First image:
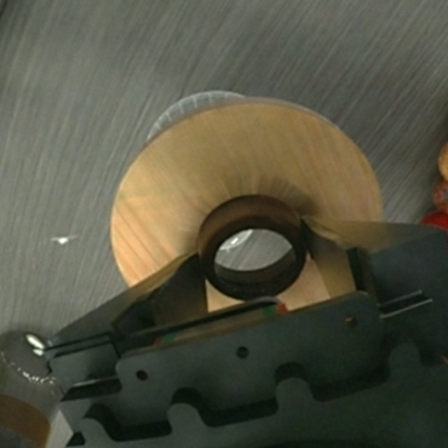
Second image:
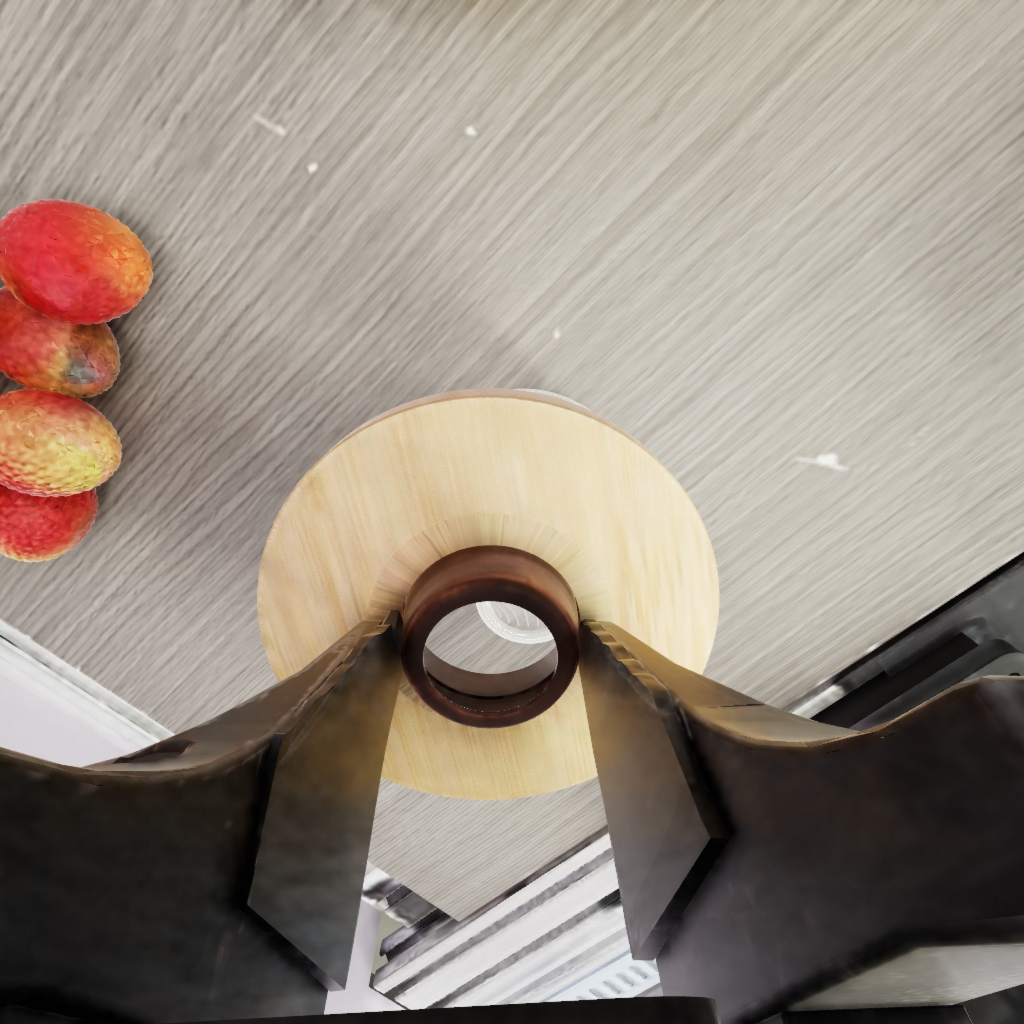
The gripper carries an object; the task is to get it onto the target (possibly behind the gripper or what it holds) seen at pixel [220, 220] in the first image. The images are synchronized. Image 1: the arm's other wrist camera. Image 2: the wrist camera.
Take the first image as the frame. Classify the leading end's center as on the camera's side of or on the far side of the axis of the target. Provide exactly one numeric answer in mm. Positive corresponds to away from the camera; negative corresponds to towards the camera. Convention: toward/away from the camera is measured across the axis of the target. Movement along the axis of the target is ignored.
2
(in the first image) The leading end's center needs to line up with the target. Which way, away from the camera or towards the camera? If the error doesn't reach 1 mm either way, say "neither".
Towards
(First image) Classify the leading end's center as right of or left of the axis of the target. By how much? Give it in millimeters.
12 mm right
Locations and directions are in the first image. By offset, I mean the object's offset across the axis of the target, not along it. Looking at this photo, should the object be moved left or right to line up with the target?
It should be moved left.
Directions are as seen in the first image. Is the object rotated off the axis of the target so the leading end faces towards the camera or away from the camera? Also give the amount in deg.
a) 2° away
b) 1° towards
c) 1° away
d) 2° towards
d
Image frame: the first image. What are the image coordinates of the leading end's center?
[248, 228]
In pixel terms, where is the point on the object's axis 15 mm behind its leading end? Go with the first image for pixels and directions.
[251, 247]
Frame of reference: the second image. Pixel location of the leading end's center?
[491, 603]
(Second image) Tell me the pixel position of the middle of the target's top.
[531, 598]
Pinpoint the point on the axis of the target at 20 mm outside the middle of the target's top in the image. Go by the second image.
[535, 637]
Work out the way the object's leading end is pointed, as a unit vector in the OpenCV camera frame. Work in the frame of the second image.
[-0.03, -0.35, 0.94]
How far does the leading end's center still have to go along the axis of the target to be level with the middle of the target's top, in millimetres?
9 mm
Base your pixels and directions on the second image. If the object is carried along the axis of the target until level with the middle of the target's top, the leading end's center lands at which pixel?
[491, 588]
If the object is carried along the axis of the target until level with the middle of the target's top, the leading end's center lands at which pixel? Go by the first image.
[246, 219]
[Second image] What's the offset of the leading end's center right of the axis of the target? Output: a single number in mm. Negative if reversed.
-12
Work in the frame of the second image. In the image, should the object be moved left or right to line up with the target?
Right
